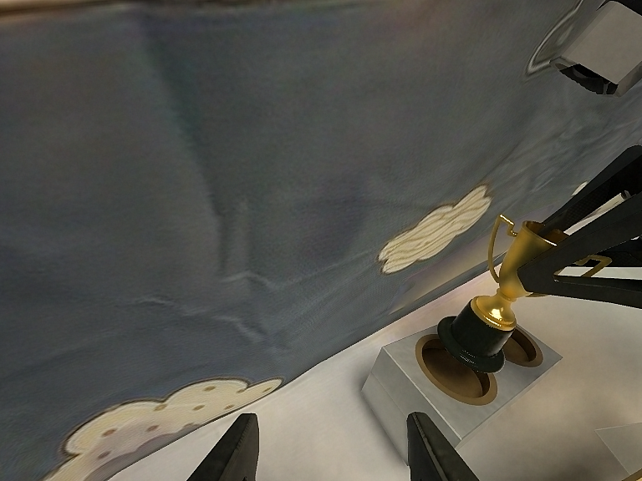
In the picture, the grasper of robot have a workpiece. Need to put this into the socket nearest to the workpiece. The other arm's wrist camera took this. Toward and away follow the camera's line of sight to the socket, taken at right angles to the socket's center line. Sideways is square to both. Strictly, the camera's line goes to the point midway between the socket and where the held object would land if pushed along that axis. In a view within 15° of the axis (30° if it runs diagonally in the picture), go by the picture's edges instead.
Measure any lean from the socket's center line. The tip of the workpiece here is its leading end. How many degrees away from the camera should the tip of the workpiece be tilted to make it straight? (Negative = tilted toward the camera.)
-2°

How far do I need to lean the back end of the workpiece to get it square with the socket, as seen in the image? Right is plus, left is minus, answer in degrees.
-3°

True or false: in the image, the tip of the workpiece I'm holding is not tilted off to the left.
False

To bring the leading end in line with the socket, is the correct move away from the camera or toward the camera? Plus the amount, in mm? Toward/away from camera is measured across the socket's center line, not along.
1.2 mm away

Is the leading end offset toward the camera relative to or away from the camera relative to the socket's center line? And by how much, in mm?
1.2 mm toward
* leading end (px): [469, 342]
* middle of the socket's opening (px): [454, 365]
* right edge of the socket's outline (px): [488, 390]
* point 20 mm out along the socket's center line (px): [466, 348]
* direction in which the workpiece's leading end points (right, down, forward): [-0.22, 0.82, 0.52]
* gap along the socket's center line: 26.5 mm
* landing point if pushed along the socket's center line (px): [453, 366]
